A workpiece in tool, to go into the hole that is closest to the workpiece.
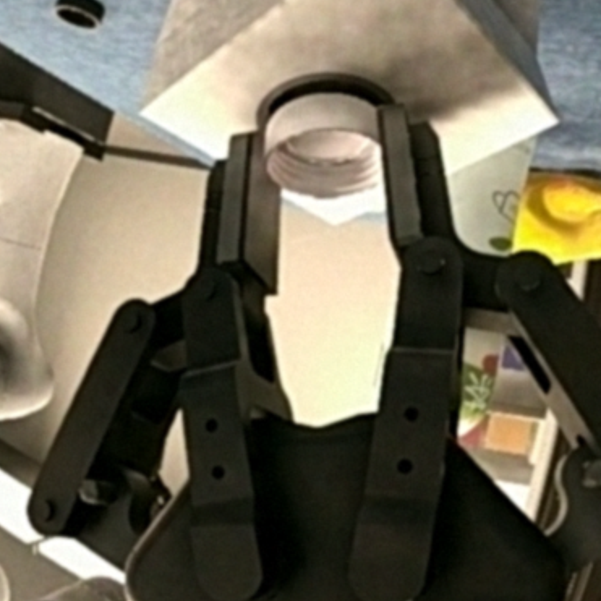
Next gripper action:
Move the workpiece 1.5 mm toward the viewer. Then push it straight in.
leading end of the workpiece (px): (327, 131)
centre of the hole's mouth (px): (327, 122)
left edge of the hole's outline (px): (265, 124)
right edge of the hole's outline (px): (390, 121)
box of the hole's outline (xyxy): [265, 79, 390, 159]
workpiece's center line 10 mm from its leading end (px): (327, 162)
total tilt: 1°
